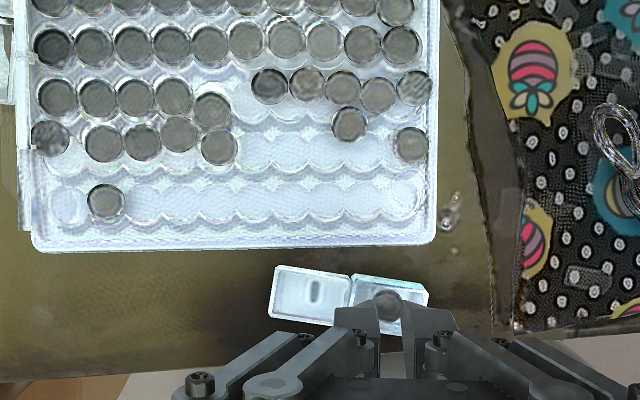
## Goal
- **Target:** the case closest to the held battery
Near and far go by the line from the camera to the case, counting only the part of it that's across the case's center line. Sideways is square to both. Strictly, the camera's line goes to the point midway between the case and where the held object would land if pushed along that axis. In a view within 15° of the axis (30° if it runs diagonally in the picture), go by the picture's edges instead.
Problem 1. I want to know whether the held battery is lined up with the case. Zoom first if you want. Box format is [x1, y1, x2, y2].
[300, 240, 440, 380]
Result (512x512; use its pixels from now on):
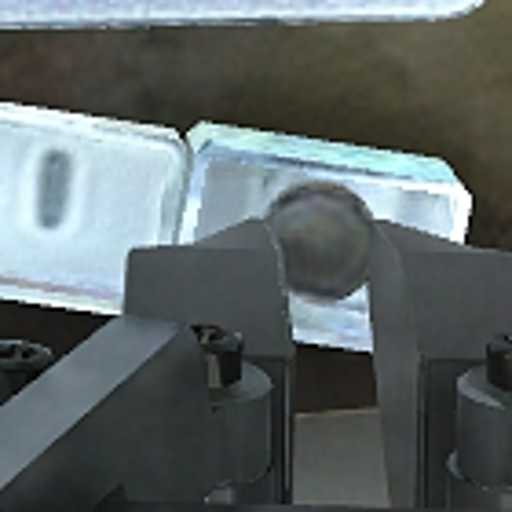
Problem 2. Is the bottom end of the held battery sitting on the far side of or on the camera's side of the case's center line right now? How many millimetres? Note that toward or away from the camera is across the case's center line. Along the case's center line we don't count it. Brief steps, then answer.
Leading end at [317, 237], case at [319, 253]
Gap along the axis ≈ 1.9 mm
Pushed straight in, it lands at [314, 231]
Its miss has a component of 21.8 px towards the camera
Scale that way ≈ 9.94 px/mm
Offset = 21.8 / 9.94 = 2.2 mm
=> 2.2 mm to the camera's side
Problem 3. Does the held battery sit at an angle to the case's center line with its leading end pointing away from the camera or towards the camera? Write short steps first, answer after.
If it were straight, the held battery would be seen about 20° from end-on
It's seen about 12° from end-on
Its rear end leans 20 - 12 = 8° towards the camera, so its leading end points away from the camera
=> Away
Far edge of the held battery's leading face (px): [343, 291]
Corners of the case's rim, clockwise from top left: [208, 157], [459, 196], [428, 348], [179, 310]
